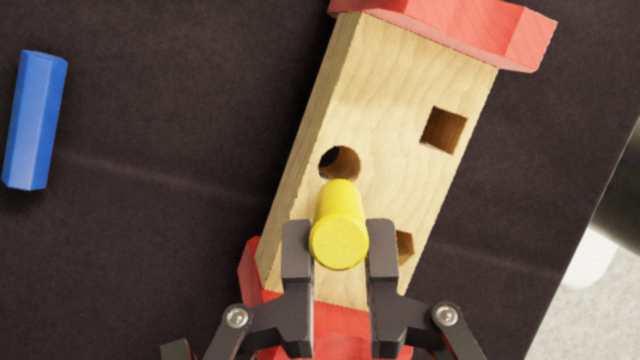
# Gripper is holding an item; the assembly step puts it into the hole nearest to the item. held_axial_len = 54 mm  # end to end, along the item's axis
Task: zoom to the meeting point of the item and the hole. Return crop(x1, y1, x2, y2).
crop(250, 130, 430, 310)
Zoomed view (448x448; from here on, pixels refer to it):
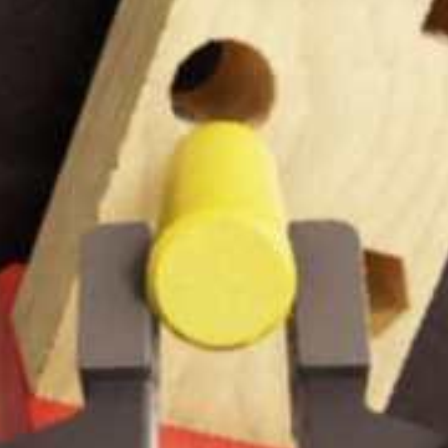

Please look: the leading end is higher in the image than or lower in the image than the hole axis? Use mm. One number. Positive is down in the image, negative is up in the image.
10.1

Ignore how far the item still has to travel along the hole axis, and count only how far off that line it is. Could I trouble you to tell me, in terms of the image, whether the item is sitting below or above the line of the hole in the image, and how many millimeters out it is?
Below, 10.1 mm

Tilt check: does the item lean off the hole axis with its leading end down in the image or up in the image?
down

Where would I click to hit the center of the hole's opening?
(223, 93)

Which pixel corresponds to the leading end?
(221, 173)

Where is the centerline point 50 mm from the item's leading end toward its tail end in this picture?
(221, 271)

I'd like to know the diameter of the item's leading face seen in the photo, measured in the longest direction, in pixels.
107 px

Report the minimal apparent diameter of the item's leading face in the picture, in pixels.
104 px

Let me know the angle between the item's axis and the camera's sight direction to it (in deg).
12°

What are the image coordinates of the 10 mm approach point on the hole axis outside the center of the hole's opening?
(242, 111)

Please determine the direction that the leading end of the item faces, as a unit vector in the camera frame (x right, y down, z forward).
[0.04, -0.17, 0.98]

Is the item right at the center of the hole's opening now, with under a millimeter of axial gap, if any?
no

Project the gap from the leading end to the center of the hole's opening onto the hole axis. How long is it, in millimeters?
6.5 mm

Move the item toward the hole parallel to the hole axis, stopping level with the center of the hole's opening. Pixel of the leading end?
(210, 159)

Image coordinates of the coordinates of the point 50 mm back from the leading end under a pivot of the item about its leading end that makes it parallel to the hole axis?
(342, 318)
